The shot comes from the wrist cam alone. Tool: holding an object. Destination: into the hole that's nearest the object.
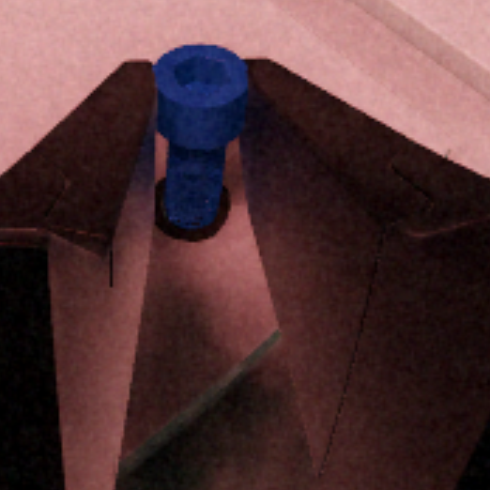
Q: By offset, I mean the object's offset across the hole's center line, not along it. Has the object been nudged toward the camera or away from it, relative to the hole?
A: Toward it

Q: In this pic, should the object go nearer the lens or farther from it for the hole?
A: Farther
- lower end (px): (191, 208)
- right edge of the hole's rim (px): (218, 203)
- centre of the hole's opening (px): (189, 204)

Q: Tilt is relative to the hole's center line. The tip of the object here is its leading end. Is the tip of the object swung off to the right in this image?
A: No.
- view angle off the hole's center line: 23°
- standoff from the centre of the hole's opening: 2 mm

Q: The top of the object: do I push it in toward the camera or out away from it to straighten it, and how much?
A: In toward the camera, 15 degrees
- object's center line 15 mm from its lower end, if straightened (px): (190, 166)
